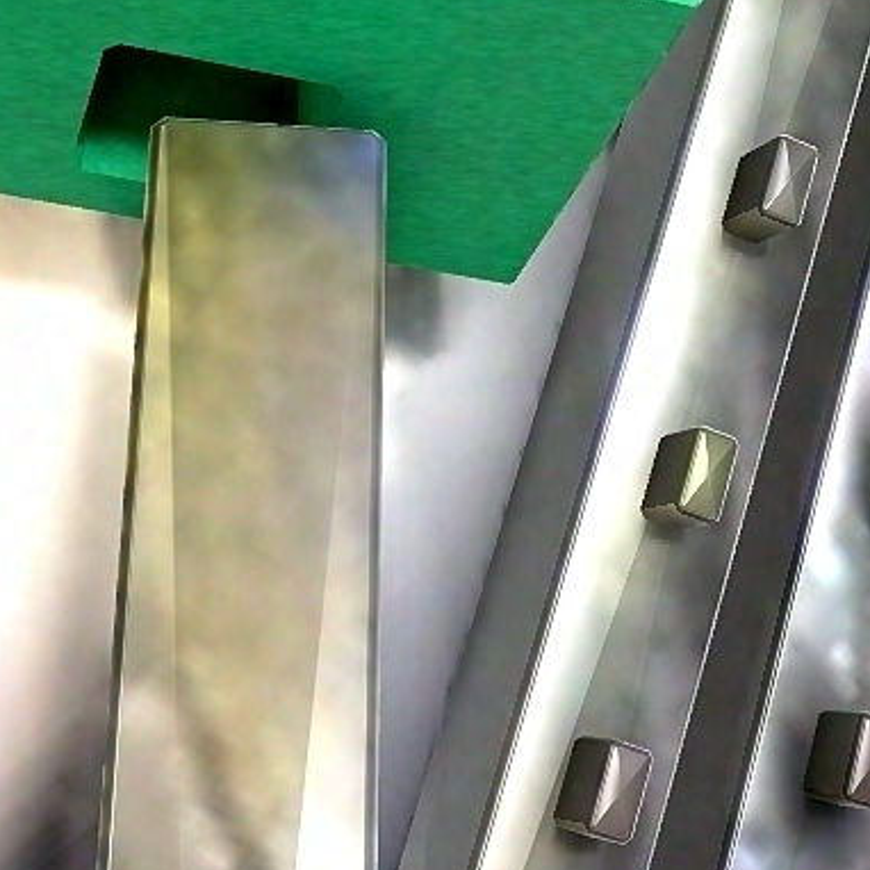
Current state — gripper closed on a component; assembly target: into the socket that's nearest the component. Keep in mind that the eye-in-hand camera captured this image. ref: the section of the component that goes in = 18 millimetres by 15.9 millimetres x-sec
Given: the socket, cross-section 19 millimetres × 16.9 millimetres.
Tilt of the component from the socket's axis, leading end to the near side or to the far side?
near side
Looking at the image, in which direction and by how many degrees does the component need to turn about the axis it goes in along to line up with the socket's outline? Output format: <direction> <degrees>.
clockwise 11
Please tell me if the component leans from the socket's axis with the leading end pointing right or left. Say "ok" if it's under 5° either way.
ok
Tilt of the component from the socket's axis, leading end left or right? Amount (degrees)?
0°
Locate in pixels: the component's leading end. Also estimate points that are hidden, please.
(264, 169)
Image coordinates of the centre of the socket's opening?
(204, 129)
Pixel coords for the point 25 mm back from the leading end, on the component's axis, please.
(252, 461)
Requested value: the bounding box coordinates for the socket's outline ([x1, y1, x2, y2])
[68, 41, 347, 208]
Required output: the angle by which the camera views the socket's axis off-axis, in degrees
53
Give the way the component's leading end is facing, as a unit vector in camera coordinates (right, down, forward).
[0.02, -0.90, 0.43]
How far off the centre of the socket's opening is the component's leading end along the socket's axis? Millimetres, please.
3.7 mm
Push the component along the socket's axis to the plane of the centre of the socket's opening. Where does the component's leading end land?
(266, 132)
